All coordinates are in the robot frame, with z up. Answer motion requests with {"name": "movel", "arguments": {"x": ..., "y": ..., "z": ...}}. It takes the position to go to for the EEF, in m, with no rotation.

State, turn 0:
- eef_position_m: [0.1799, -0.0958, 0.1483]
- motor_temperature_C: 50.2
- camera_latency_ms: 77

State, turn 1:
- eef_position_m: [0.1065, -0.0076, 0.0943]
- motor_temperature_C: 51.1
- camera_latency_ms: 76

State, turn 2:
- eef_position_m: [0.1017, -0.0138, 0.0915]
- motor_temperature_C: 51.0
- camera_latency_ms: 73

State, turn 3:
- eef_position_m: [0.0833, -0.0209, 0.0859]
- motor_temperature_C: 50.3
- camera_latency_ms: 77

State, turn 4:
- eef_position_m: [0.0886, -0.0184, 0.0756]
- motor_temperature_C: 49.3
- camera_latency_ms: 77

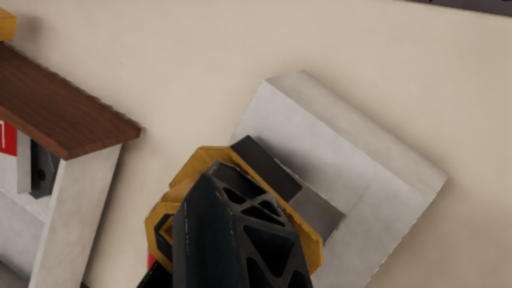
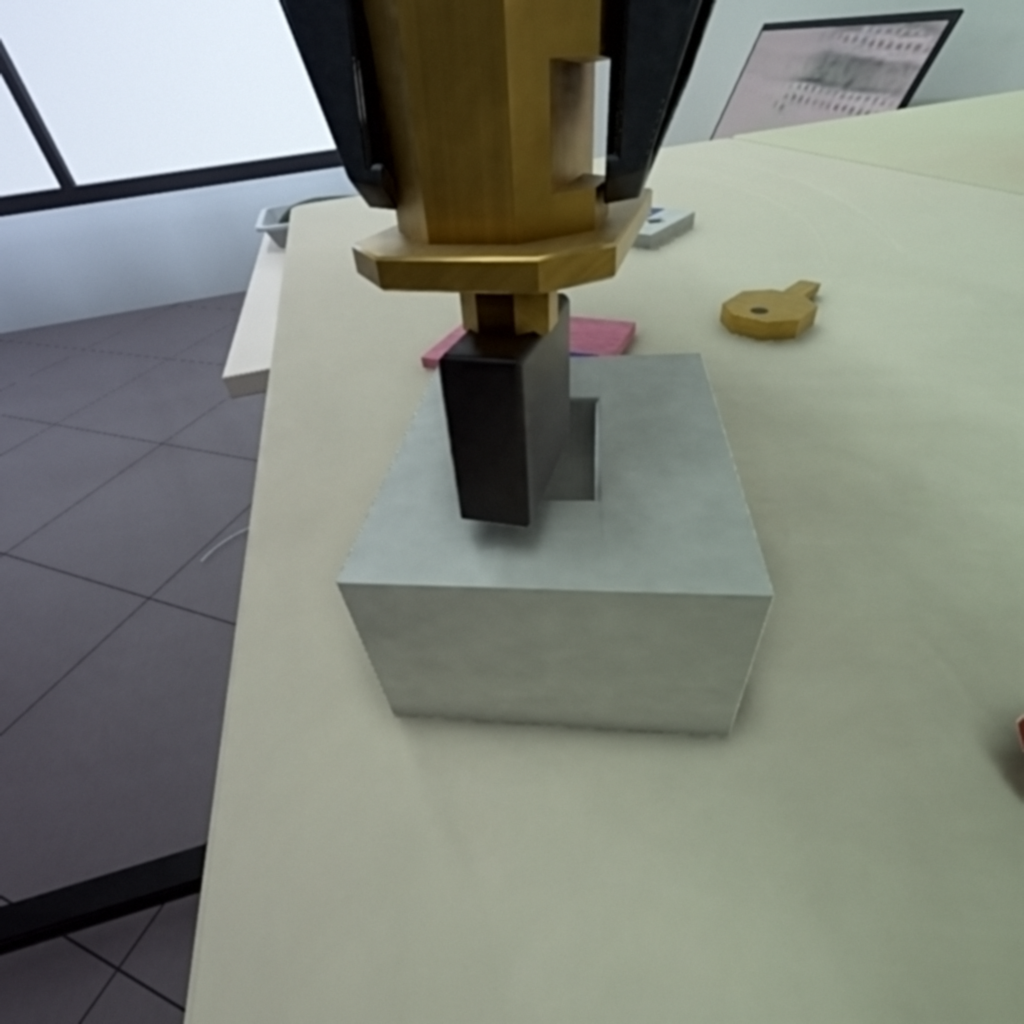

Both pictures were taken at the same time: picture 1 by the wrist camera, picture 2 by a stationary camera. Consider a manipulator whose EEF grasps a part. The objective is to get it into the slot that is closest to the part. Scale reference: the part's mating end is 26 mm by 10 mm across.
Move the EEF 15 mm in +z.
{"name": "movel", "arguments": {"x": 0.0886, "y": -0.0184, "z": 0.0906}}

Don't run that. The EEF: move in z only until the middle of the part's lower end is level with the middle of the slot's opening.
{"name": "movel", "arguments": {"x": 0.0886, "y": -0.0184, "z": 0.0717}}

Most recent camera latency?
77 ms
